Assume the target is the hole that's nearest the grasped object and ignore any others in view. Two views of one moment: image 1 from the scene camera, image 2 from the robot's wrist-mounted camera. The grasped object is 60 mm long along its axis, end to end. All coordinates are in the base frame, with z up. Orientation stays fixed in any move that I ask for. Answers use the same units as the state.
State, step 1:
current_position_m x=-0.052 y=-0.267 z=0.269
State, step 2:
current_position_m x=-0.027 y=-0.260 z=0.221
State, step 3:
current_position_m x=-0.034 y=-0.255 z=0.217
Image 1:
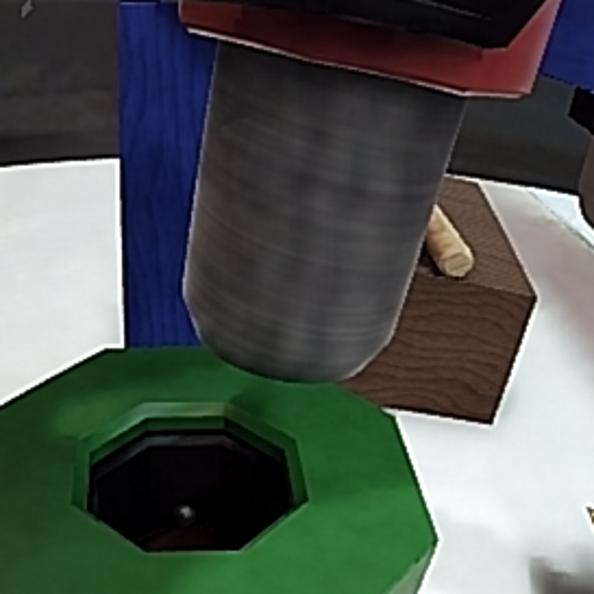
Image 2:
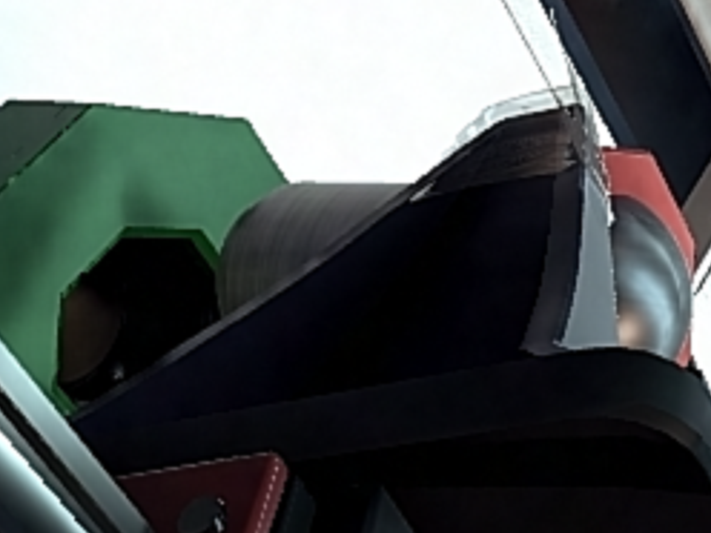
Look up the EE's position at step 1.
x=-0.052 y=-0.267 z=0.269

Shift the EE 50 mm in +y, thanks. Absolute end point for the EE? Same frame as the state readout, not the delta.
x=-0.034 y=-0.205 z=0.217

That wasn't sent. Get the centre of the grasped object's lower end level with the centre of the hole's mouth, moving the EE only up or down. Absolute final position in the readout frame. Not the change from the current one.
x=-0.034 y=-0.255 z=0.199
